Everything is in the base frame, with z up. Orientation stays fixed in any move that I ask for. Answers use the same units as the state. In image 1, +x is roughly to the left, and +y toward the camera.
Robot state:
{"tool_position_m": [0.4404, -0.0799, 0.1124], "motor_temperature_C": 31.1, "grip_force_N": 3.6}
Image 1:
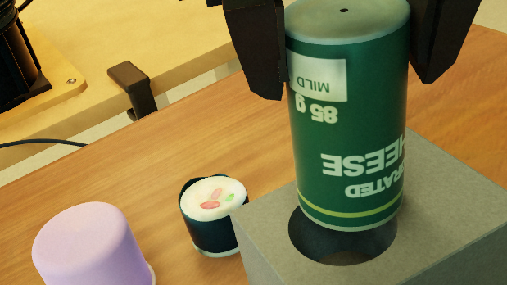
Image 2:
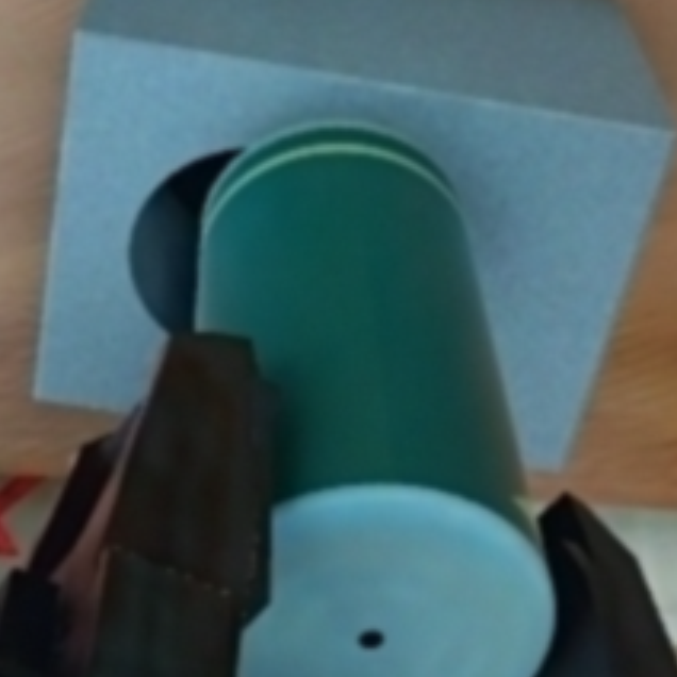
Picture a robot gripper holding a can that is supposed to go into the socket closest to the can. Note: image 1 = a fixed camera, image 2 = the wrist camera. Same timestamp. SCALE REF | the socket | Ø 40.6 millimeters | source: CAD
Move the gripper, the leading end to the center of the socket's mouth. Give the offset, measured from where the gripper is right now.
[0.0048, 0.0124, -0.0022]
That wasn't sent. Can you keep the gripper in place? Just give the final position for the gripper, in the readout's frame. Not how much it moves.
[0.4404, -0.0799, 0.1124]
